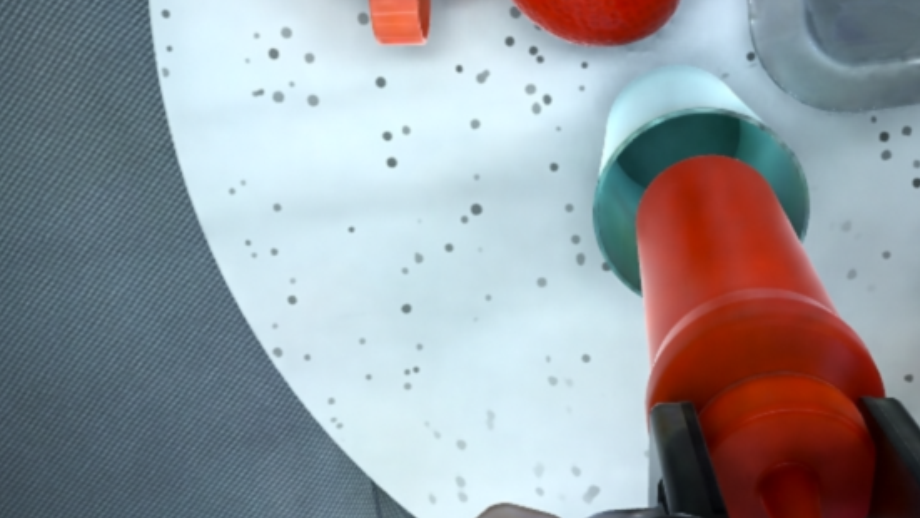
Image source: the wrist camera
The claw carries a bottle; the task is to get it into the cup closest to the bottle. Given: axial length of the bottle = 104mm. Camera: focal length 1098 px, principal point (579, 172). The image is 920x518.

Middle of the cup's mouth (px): (701, 213)
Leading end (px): (706, 218)
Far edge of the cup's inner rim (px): (731, 303)
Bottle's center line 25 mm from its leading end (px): (722, 272)
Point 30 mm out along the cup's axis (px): (718, 266)
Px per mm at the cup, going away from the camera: 4.2
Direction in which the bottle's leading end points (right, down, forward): [-0.02, -0.39, 0.92]
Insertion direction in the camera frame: [-0.01, -0.31, 0.95]
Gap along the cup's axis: 4 mm
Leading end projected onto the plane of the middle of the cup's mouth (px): (704, 212)
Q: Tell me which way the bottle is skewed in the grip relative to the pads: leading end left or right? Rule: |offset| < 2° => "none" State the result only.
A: none
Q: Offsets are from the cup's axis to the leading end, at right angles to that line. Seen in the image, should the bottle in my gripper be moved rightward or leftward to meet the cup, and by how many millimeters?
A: Leftward, 1 mm
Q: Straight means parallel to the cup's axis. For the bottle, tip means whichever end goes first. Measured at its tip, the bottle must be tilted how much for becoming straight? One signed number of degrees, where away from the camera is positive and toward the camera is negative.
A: +5°
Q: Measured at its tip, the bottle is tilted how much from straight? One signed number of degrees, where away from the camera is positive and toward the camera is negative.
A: -5°
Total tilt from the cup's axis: 5°
